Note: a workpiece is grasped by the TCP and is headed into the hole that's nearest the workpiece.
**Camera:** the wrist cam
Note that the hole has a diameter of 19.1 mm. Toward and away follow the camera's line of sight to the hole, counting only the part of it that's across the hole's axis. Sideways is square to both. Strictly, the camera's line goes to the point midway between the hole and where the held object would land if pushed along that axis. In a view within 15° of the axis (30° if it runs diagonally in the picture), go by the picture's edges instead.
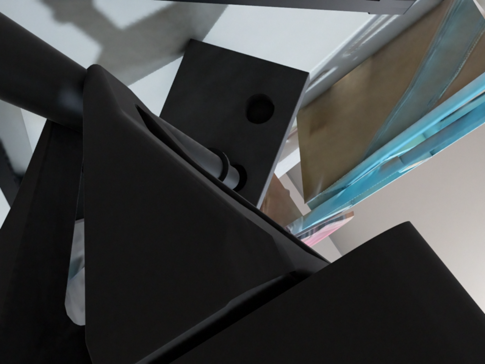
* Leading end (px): (227, 178)
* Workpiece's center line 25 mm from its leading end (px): (211, 169)
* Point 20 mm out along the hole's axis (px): (222, 172)
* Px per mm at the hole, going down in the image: 1.6
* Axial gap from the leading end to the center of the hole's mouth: 5.8 mm
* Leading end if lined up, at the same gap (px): (229, 176)
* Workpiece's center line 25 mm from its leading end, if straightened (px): (215, 172)
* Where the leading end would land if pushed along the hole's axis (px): (230, 179)
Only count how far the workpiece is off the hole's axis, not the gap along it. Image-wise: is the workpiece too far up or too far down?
Too far down
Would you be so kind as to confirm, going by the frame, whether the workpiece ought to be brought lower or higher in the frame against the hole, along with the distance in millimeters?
Higher, 1.6 mm
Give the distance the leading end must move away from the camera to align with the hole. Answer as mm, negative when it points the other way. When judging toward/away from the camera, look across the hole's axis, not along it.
-0.2
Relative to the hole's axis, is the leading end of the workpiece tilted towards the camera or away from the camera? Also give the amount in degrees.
6° towards
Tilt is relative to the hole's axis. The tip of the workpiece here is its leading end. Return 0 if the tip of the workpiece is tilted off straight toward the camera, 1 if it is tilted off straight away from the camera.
0
